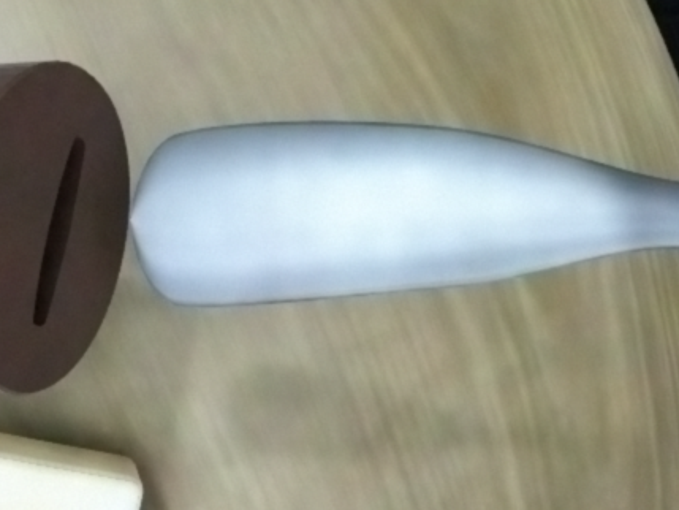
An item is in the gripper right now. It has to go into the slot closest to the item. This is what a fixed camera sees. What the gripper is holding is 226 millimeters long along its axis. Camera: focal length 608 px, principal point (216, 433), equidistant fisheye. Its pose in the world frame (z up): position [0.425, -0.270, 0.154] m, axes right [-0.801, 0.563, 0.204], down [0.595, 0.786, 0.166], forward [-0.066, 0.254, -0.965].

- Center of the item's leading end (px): (132, 220)
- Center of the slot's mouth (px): (59, 230)
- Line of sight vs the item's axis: 71°
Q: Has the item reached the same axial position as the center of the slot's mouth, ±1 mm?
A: No
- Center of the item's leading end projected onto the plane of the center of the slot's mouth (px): (55, 212)
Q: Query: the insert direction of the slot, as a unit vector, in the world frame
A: [0.61, -0.66, -0.43]
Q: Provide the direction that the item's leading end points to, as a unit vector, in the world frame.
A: [0.77, -0.51, -0.39]
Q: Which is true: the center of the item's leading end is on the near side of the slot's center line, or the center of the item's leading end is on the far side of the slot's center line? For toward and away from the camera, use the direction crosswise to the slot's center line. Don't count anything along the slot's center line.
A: Near side
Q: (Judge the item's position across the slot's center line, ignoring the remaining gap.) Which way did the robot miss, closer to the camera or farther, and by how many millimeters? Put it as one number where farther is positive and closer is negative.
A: -1.6 mm
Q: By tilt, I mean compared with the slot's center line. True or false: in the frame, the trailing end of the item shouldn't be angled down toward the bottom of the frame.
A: False
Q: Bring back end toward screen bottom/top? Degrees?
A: Toward screen bottom, 12°
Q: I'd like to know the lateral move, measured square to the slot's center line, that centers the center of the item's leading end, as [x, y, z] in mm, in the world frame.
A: [0.8, 2.0, -1.8]
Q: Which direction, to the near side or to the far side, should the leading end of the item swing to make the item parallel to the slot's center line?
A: Far side
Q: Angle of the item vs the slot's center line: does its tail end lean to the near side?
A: No
